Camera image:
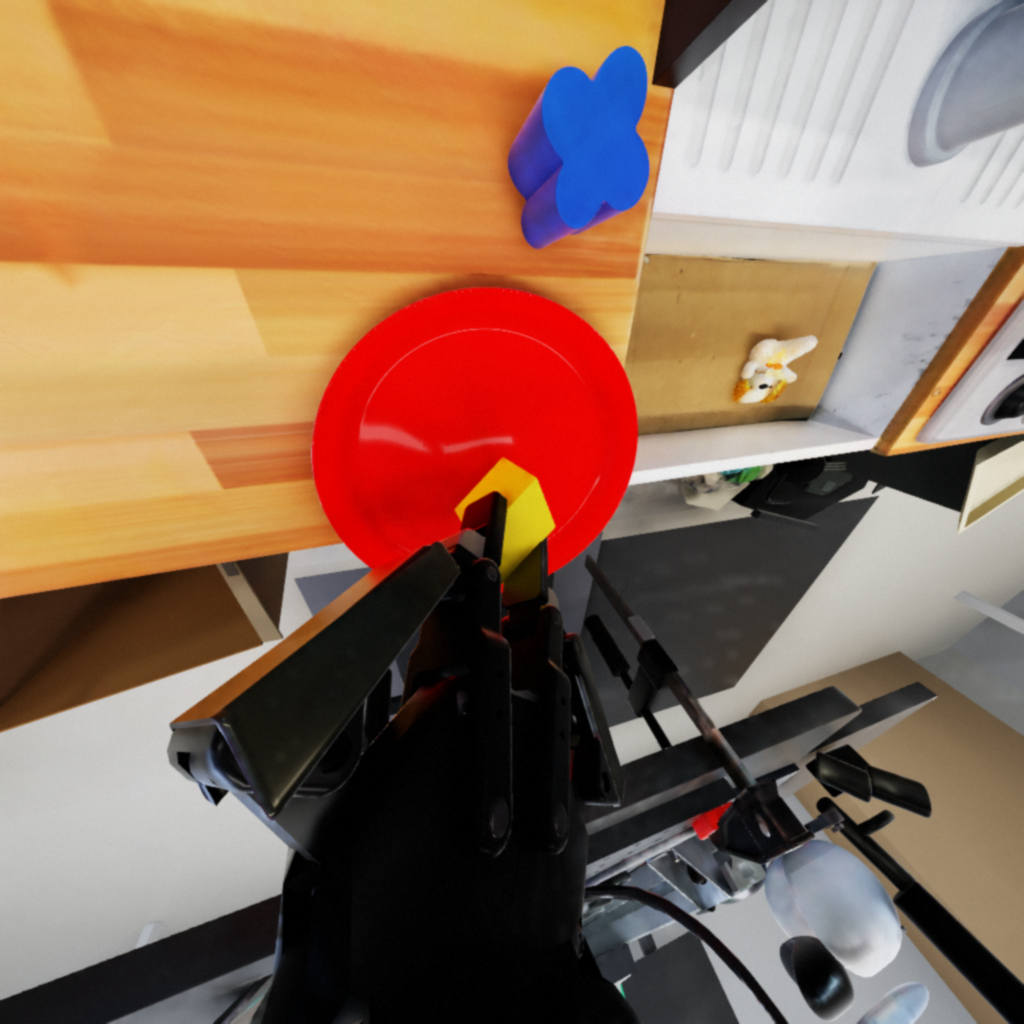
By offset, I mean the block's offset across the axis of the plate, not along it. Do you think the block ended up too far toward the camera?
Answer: No

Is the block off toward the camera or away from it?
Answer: away

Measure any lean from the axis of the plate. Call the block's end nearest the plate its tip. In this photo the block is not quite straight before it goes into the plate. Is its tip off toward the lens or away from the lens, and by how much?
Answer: Away from the lens, 5°

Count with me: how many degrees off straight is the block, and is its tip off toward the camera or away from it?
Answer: 5 degrees, away from the camera.

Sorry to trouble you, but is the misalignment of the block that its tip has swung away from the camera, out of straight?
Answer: Yes

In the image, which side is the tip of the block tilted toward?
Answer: Left

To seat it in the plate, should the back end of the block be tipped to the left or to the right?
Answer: left

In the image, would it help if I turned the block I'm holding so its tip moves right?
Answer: Yes

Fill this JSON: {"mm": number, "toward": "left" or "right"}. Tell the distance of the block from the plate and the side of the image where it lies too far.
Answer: {"mm": 9, "toward": "left"}

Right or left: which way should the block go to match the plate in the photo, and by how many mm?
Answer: Right, 9 mm
